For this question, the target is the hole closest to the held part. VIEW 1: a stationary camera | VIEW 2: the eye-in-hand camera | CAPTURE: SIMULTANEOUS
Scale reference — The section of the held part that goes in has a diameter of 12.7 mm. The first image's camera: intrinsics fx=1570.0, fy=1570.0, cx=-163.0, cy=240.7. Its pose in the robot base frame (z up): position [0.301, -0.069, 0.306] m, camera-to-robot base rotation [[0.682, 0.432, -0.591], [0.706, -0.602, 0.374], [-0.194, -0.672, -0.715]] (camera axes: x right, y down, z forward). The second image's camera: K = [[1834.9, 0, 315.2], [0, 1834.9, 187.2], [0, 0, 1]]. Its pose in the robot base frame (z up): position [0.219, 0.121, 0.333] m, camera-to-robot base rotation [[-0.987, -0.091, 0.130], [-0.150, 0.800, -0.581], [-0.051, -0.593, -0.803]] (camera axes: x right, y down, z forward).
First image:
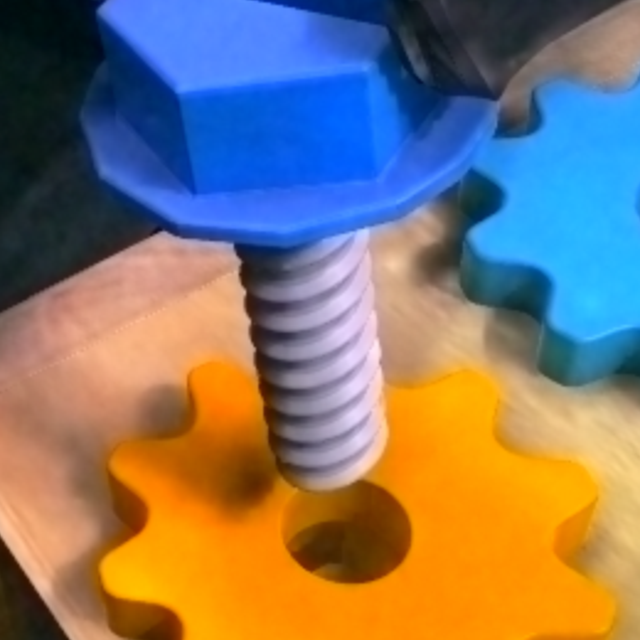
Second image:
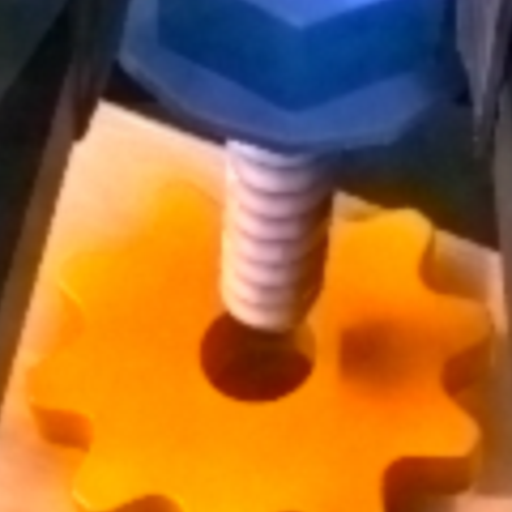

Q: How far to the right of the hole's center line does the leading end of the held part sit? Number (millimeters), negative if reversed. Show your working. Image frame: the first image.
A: Lower end at (326, 455), hole at (344, 528)
Gap along the axis ≈ 12.4 mm
Pushed straight in, it lands at (323, 520)
Its miss has a component of 22.0 px left
Scale that way ≈ 9.66 px/mm
Offset = 22.0 / 9.66 = 2.3 mm
Answer: -2.3

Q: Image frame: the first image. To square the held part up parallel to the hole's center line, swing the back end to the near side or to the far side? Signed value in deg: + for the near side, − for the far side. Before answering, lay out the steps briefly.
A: Lower end at (326, 455)
50 mm back along its center line: (274, 82)
If it were straight, that would be at (344, 100)
The difference has a component of 20.0 px to the far side
At about 8.3 px/mm, that's 20.0 / 8.3 = 2.4 mm
Its back end leans asin(2.4 / 50) = 3° that way, so its lower end points to the near side
Answer: +3

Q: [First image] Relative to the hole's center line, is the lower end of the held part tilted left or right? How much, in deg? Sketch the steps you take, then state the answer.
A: Lower end at (326, 455)
50 mm back along its center line: (274, 82)
If it were straight, that would be at (344, 100)
The difference has a component of 71.3 px left
At about 12.71 px/mm, that's 71.3 / 12.71 = 5.6 mm
Its back end leans asin(5.6 / 50) = 6° that way, so its lower end points right
Answer: 6 deg right
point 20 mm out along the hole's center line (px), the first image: (352, 419)
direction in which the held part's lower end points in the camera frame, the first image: [0.29, 0.71, 0.64]
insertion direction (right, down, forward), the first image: [0.19, 0.67, 0.71]
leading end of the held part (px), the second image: (271, 288)
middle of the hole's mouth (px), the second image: (258, 350)
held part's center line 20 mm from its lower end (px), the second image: (281, 179)
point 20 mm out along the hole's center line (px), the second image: (244, 252)
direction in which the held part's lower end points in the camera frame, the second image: [-0.07, 0.59, 0.80]
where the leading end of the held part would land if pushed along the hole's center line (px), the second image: (279, 348)

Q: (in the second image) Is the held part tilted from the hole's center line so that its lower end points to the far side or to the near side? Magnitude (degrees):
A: 1 deg to the far side
